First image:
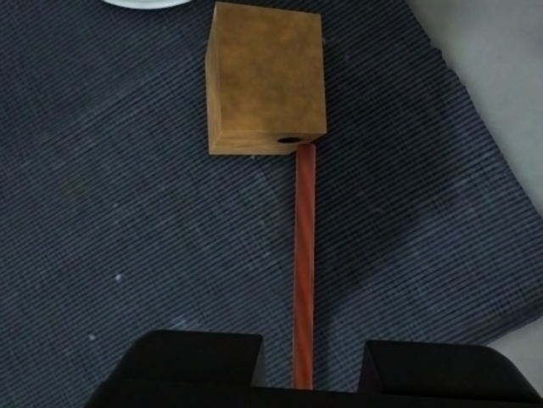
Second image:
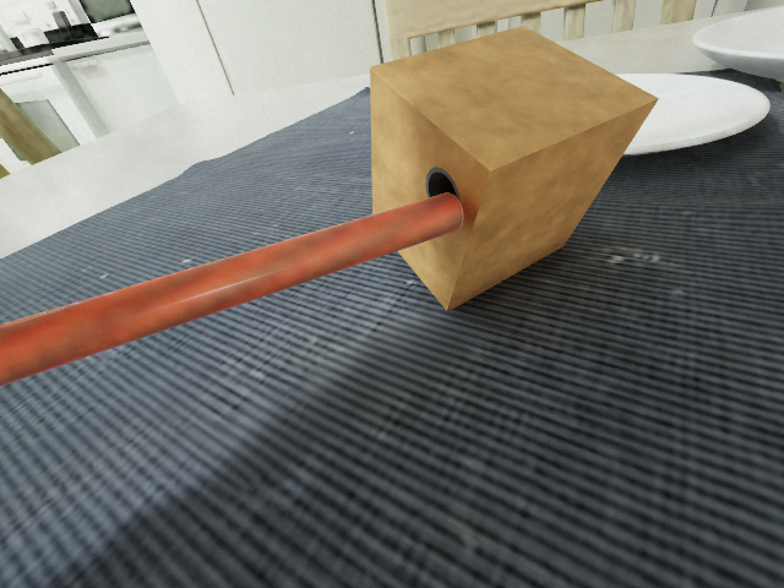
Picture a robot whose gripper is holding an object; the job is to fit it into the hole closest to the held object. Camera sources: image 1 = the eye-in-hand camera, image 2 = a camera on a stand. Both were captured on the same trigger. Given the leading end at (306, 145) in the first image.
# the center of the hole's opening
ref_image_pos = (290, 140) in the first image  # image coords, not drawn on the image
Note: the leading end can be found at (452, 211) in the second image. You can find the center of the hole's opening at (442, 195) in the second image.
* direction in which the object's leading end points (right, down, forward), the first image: [0.03, -0.99, 0.10]
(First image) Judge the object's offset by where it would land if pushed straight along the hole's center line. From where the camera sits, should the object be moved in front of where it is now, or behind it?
in front
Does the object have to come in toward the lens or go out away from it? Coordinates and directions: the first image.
in
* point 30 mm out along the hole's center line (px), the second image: (322, 247)
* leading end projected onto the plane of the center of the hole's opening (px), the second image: (462, 207)
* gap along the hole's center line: 0.0027 m
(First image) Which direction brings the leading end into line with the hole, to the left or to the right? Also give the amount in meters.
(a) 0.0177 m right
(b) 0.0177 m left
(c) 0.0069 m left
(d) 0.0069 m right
c
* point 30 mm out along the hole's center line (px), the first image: (293, 208)
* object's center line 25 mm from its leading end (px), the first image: (305, 201)
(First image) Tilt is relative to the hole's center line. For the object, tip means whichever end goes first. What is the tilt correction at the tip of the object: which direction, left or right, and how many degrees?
Left, 3.9°
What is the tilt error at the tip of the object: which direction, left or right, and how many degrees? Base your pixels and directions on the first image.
Right, 3.9°
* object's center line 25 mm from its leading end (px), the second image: (342, 246)
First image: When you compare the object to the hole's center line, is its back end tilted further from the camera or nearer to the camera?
nearer
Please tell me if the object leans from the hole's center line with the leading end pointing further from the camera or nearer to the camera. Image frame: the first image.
further
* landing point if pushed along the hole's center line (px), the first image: (305, 139)
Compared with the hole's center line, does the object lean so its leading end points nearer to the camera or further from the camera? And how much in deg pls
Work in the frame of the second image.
1.0 degrees nearer
